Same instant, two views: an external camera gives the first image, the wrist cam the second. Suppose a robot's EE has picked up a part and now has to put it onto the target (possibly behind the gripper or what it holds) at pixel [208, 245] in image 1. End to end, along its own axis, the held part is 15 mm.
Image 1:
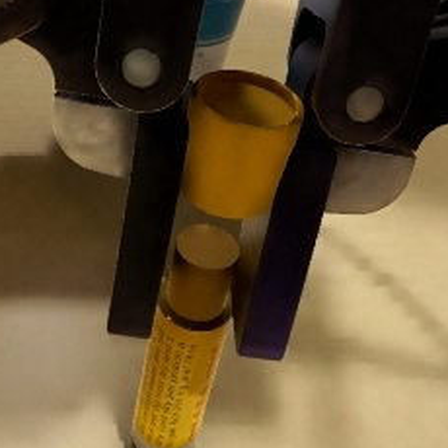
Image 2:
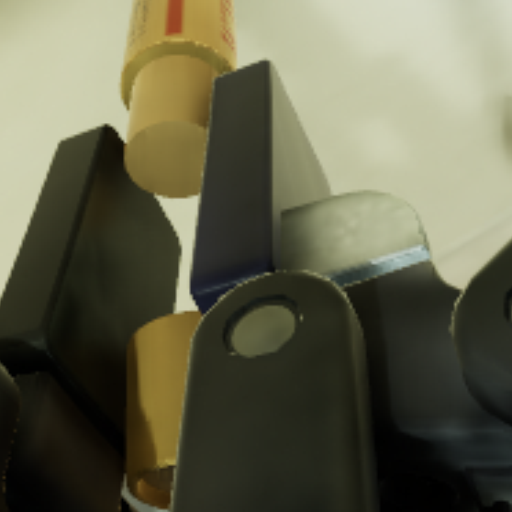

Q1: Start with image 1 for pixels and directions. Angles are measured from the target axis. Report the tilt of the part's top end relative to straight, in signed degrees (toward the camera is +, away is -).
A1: +5°
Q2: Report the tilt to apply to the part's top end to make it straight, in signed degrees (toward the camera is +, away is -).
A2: -5°
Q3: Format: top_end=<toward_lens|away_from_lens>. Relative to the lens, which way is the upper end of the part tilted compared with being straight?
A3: top_end=toward_lens
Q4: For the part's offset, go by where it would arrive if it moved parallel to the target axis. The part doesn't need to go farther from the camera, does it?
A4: Yes, it does.
